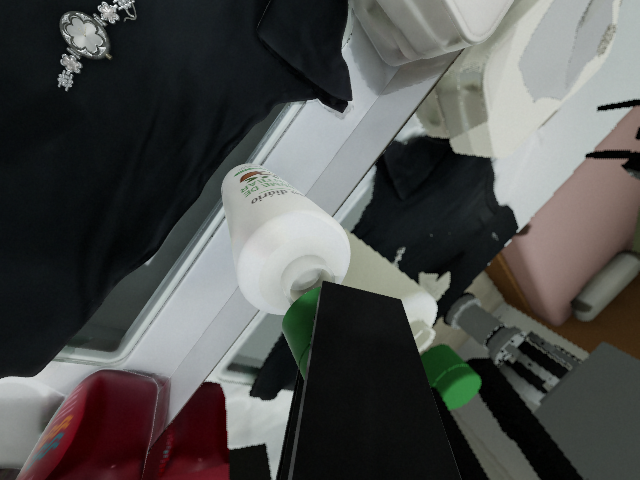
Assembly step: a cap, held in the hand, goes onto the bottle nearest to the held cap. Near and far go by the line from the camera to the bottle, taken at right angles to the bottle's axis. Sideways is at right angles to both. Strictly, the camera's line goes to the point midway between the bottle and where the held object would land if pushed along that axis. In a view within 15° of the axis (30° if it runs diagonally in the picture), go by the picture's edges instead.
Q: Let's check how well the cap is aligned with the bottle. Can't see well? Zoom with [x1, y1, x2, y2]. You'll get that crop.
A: [230, 230, 350, 350]
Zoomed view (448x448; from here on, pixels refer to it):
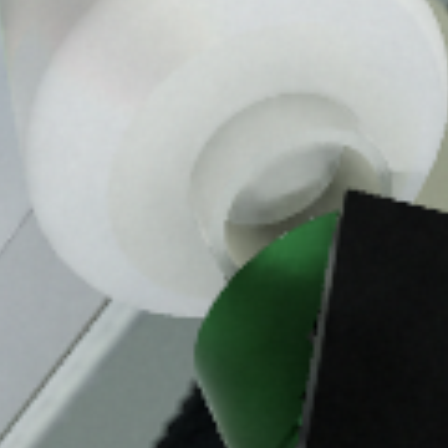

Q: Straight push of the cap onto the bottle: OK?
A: Not yet. Swing the cap's tail end 2 degrees left and 8 degrees to the near side, pivoting on its leading end. Move the cap 4 mm right and 1 mm to the near side. Then guide it straight on.

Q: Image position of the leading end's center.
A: (321, 309)

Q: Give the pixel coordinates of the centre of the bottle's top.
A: (305, 215)

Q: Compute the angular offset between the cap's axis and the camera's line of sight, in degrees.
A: 57 degrees

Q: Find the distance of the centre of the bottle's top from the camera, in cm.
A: 11.5 cm

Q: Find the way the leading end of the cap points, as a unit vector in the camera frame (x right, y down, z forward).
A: [-0.47, -0.50, 0.73]

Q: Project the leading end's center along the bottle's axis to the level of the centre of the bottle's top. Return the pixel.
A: (280, 234)

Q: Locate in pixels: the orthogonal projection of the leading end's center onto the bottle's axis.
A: (350, 287)
